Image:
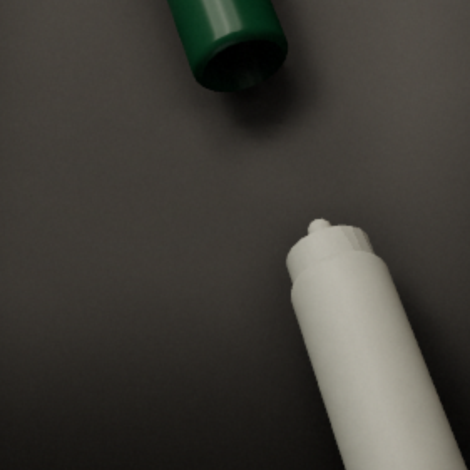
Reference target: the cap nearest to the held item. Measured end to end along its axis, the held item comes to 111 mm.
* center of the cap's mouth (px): [243, 65]
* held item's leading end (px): [316, 221]
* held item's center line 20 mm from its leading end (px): [350, 316]
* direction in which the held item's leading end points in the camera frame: [-0.26, -0.76, 0.60]
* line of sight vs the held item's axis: 55°
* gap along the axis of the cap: 35.3 mm
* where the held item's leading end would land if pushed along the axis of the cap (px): [254, 60]
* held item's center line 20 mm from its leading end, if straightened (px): [356, 324]
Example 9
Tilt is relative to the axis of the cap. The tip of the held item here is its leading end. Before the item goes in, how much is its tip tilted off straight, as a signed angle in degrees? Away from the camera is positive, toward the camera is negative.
+12°
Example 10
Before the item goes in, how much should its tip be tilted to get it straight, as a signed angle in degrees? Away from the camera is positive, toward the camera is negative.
-12°
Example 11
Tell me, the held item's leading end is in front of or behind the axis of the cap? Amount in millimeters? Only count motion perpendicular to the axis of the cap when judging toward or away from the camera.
0.2 mm in front
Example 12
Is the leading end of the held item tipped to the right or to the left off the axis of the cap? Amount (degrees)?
1° right
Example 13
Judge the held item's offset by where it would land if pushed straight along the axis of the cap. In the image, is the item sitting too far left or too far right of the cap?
Right
